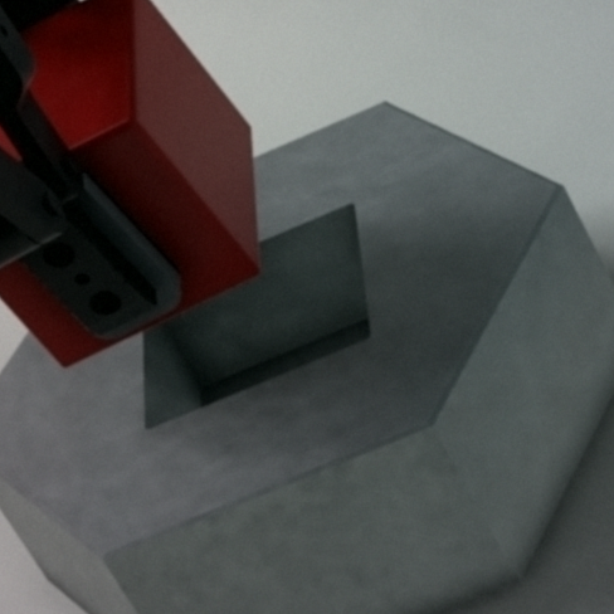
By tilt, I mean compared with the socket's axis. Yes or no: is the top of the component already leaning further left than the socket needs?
yes
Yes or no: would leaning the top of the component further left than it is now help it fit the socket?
no
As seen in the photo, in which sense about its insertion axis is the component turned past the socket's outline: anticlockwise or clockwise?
clockwise
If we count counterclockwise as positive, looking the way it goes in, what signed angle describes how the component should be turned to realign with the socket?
4°
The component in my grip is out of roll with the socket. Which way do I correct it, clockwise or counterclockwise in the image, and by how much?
Counterclockwise, by 4°.
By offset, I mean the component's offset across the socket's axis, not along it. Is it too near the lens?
No
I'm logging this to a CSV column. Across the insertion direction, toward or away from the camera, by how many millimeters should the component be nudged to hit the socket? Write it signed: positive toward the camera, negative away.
10.2
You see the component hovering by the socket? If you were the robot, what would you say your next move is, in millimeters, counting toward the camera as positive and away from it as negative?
+10.2 mm
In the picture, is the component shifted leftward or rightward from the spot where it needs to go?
It's shifted leftward.
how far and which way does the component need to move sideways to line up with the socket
9.9 mm right
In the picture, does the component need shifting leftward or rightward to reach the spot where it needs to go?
It needs shifting rightward.
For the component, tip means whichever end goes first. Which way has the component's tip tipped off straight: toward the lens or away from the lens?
Away from the lens, by 5°.
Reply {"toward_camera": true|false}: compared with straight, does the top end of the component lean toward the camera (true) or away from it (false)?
{"toward_camera": true}
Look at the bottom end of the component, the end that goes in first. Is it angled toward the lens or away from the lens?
away
